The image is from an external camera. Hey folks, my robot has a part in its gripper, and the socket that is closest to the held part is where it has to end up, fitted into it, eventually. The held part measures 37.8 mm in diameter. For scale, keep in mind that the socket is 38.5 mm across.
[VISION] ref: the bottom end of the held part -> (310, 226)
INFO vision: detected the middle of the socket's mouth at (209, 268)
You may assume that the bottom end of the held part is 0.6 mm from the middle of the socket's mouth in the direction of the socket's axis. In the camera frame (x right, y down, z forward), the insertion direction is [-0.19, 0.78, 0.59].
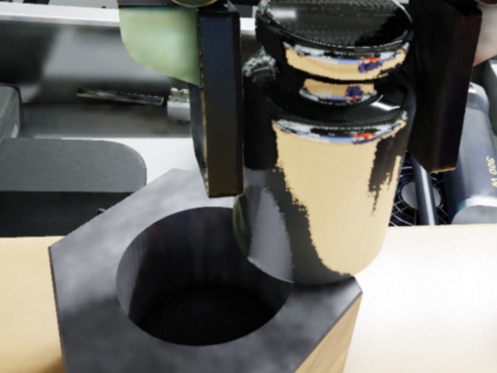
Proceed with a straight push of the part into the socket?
Not yet. Move the part 23 mm left and 14 mm toward the camera. Then guide it straight in.
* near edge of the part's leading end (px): (310, 287)
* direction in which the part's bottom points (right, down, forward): [-0.17, 0.80, 0.57]
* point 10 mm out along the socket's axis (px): (209, 239)
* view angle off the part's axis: 43.9 deg
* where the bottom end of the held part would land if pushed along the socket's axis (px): (310, 227)
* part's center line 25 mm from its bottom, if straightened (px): (321, 150)
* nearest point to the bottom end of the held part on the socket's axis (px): (209, 267)
